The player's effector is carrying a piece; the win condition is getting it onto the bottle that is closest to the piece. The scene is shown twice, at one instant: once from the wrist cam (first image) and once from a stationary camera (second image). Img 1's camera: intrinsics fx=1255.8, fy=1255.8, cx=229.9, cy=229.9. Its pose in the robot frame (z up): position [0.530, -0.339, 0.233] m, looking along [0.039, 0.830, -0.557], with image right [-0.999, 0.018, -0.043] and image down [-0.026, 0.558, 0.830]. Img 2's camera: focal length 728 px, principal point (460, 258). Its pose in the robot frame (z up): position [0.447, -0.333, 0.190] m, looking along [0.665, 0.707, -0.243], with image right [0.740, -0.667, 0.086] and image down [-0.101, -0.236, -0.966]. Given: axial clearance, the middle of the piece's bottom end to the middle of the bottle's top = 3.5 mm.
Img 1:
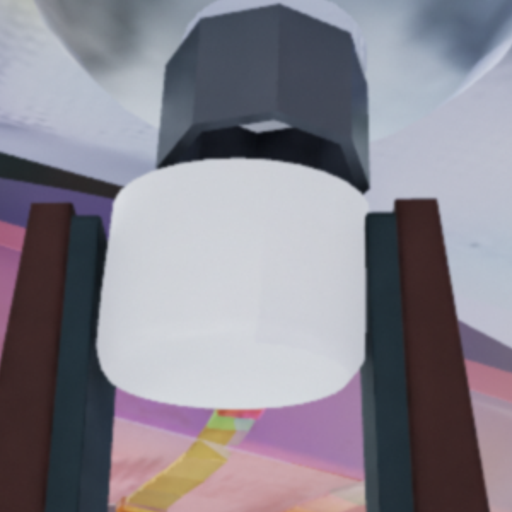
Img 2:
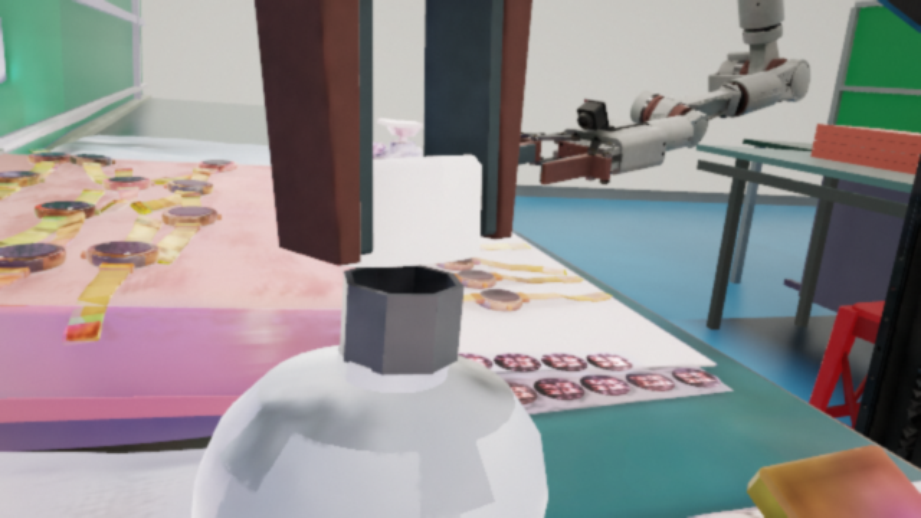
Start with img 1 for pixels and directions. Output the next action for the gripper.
Swing the piece's back end 11 degrees to the near side, pivoting on its leading end. Shift the piece 2.4 mm right and 2.1 mm to the near side. Then guide it straight on.
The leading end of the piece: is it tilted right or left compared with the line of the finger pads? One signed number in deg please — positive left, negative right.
-1
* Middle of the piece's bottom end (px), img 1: (240, 214)
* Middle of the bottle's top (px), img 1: (264, 178)
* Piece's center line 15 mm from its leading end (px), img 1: (238, 345)
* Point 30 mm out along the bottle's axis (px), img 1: (255, 430)
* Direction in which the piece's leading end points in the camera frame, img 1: [0.02, -0.92, 0.39]
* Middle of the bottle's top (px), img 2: (403, 278)
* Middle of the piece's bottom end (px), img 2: (408, 257)
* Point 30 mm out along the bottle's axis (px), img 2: (414, 119)
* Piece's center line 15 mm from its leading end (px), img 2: (402, 179)
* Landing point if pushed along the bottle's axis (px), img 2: (406, 274)
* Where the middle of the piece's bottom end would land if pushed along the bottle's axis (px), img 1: (242, 188)
